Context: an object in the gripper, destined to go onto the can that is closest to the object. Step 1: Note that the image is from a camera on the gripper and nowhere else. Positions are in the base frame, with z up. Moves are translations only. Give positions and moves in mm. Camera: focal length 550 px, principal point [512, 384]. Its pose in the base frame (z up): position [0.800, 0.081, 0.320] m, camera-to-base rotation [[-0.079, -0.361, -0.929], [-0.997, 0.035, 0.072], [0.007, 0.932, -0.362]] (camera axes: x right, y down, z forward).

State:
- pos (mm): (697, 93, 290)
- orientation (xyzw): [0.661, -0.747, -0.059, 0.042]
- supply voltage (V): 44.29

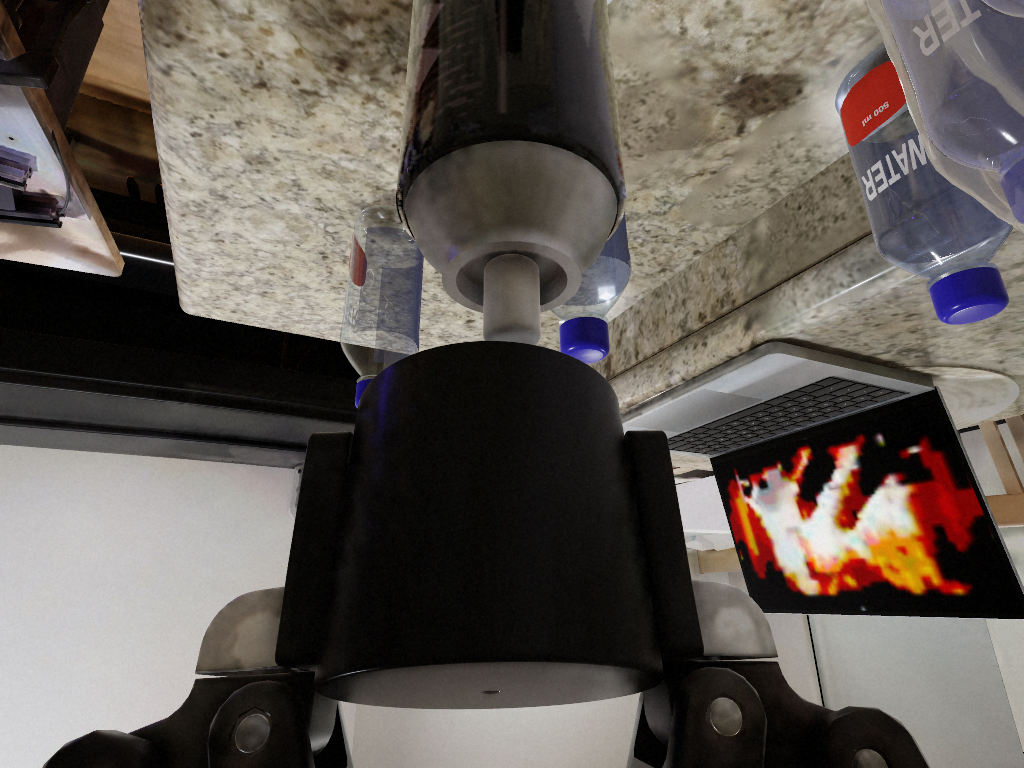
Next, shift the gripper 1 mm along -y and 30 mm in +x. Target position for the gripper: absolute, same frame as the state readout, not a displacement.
(727, 92, 290)
